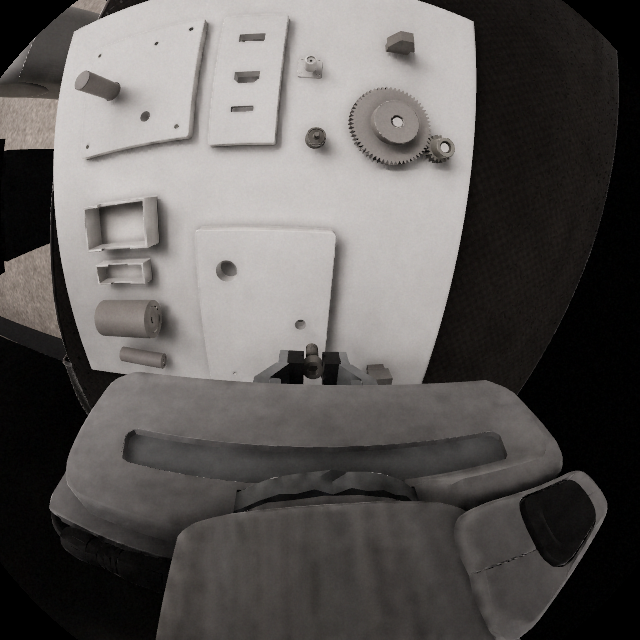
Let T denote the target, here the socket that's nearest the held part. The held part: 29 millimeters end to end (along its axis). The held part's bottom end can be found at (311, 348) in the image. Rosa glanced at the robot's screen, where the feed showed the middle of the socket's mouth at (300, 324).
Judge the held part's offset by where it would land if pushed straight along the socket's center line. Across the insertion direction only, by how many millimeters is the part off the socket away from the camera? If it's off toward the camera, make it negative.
-2 mm
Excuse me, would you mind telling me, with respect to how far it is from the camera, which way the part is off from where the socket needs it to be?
Too near the camera
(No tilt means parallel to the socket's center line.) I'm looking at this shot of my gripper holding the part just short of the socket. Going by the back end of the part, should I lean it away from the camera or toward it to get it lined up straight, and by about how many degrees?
Away from the camera, 4°
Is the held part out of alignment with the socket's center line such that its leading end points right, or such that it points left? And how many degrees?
right, 1°
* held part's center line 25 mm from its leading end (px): (312, 367)
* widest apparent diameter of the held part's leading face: 12 px
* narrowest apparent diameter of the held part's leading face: 10 px
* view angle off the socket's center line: 28°
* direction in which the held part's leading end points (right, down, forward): [-0.05, -0.38, 0.92]
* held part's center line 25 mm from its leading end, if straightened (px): (313, 370)
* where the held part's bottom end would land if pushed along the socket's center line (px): (309, 321)
